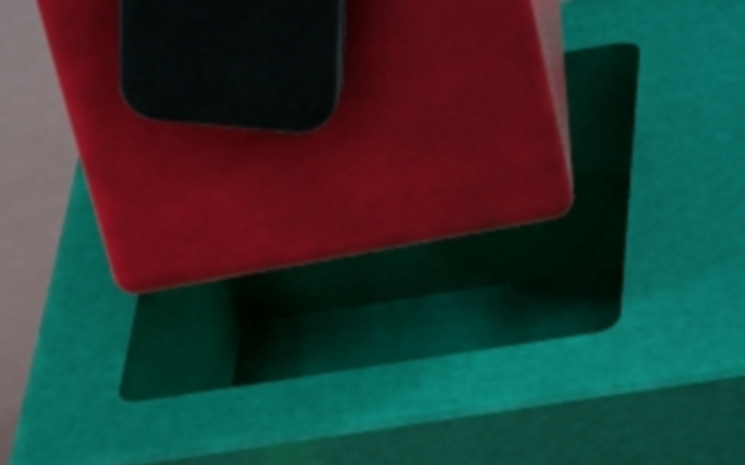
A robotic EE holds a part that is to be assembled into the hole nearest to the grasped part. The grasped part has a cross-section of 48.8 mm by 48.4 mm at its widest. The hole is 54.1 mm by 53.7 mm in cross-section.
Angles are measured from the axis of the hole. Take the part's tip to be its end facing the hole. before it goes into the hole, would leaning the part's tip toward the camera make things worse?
yes
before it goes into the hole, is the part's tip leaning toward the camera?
yes
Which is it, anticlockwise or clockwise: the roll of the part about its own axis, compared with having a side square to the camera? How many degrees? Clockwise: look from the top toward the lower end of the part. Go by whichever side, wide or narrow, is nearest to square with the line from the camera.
clockwise, 7 deg
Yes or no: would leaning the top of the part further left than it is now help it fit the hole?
yes
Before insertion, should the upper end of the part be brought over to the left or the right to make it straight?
left
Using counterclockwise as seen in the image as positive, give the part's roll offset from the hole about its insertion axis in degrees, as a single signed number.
6
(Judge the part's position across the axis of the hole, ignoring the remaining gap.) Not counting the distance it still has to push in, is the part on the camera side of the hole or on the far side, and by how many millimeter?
On the far side, 2.9 mm.
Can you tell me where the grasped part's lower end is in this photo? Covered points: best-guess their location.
[347, 146]
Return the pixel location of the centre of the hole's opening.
[385, 217]
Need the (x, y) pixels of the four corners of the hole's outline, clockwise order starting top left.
[174, 116], [640, 39], [619, 329], [115, 405]
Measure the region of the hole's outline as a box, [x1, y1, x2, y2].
[115, 39, 640, 405]
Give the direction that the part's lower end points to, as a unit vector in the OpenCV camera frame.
[0.22, 0.82, 0.53]
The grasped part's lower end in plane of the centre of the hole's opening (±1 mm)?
no
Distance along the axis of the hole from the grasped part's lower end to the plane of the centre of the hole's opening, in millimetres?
8.1 mm
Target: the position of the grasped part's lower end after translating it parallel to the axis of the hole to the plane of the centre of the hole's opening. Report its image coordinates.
[365, 207]
